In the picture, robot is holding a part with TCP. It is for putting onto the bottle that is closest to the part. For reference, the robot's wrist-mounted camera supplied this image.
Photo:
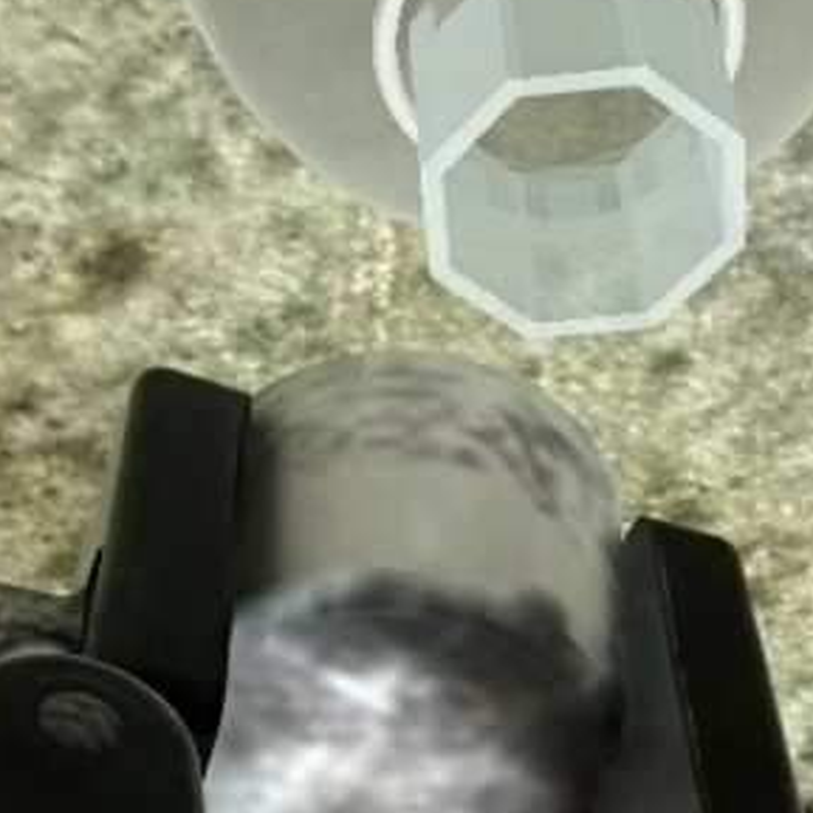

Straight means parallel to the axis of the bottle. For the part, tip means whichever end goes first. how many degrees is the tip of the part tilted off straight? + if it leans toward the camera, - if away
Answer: -2.5°
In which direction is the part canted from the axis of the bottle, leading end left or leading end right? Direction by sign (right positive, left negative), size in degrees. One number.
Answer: 4.4
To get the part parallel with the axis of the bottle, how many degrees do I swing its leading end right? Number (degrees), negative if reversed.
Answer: -4.4
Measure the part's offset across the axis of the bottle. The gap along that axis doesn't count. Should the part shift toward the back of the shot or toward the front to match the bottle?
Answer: Toward the front
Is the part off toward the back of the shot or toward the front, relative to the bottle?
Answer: Toward the back
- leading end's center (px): (405, 524)
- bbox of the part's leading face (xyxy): [191, 351, 620, 681]
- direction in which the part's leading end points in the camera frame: [0.07, -0.61, 0.79]
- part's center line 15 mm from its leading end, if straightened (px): (413, 685)
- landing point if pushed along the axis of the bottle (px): (397, 372)
